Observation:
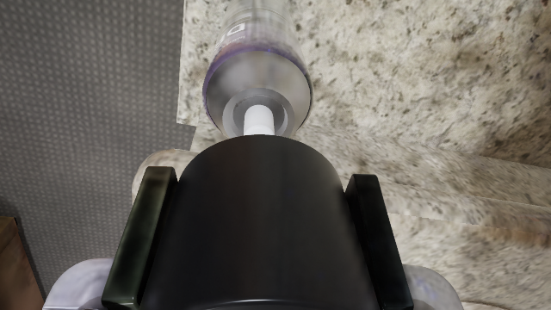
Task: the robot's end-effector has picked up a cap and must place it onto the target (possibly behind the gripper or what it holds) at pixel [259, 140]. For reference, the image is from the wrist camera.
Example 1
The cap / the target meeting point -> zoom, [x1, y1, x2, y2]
[120, 50, 380, 310]
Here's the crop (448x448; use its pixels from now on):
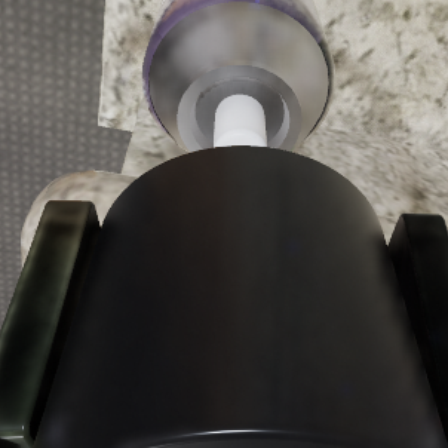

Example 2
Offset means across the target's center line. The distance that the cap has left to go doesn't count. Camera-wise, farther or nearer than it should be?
Farther

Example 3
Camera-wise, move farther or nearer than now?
Nearer

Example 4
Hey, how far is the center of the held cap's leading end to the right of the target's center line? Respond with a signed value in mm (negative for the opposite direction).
0.2

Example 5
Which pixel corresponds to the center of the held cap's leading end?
(242, 263)

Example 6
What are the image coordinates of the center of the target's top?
(240, 155)

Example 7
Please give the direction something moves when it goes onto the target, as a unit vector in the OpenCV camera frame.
[-0.05, -0.60, 0.80]

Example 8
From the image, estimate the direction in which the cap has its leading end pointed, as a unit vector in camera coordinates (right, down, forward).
[-0.04, -0.59, 0.81]

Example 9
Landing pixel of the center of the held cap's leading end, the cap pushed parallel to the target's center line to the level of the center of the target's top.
(241, 169)

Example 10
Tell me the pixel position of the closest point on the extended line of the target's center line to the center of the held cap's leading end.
(241, 248)
